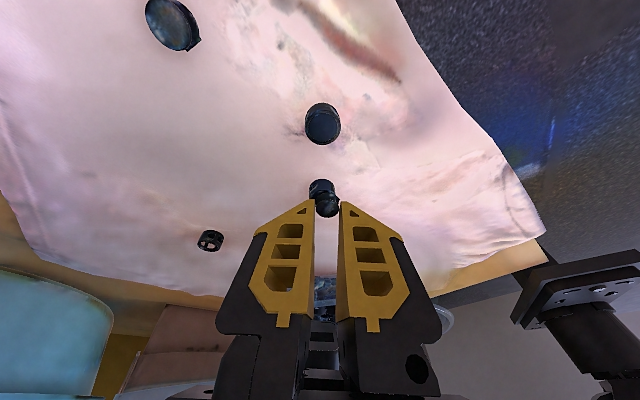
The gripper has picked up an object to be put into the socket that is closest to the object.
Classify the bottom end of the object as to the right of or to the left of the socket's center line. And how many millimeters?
Right, 3.0 mm
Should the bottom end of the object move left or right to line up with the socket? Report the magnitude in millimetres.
Left, 3.0 mm
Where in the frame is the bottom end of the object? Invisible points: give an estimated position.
(327, 201)
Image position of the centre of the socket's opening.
(322, 199)
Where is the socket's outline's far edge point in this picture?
(323, 207)
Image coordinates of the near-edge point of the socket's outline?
(321, 191)
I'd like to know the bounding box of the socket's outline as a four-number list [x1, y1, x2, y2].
[311, 191, 333, 207]
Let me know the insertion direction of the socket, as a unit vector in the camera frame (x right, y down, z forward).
[-0.03, -0.69, 0.72]
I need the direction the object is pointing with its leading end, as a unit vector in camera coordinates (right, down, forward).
[0.03, -0.66, 0.75]
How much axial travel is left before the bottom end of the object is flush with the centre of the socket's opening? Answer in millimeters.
3.2 mm
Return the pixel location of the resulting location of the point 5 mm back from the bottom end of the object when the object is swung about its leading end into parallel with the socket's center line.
(328, 207)
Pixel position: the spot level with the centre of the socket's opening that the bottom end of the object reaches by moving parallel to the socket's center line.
(327, 197)
